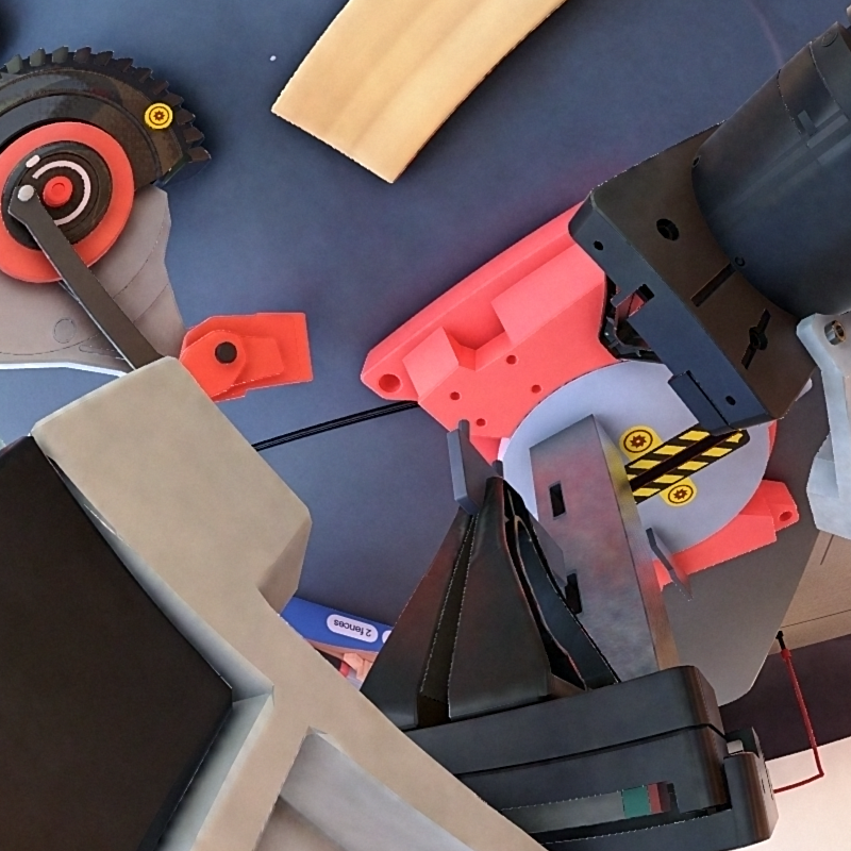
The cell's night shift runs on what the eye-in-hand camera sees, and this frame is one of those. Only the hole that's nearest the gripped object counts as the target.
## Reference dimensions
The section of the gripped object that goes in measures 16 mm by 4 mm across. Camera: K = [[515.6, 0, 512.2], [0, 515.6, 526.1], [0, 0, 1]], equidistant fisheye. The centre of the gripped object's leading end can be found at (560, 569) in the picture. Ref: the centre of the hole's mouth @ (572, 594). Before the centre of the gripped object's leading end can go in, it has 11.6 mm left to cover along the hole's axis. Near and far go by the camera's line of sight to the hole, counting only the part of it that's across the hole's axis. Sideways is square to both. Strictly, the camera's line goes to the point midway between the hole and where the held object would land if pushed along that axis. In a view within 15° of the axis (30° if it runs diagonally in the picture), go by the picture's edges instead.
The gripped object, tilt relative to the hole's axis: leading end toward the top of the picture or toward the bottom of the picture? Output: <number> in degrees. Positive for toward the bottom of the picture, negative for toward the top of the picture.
3
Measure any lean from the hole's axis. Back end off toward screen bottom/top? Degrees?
Toward screen top, 3°
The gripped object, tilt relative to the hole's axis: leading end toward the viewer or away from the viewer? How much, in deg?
away, 4 degrees
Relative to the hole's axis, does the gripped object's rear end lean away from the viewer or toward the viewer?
toward
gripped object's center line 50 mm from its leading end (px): (484, 485)
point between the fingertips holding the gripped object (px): (494, 493)
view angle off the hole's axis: 40 degrees
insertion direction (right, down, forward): [0.56, 0.52, 0.64]
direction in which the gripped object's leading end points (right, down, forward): [0.49, 0.53, 0.69]
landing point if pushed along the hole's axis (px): (576, 584)
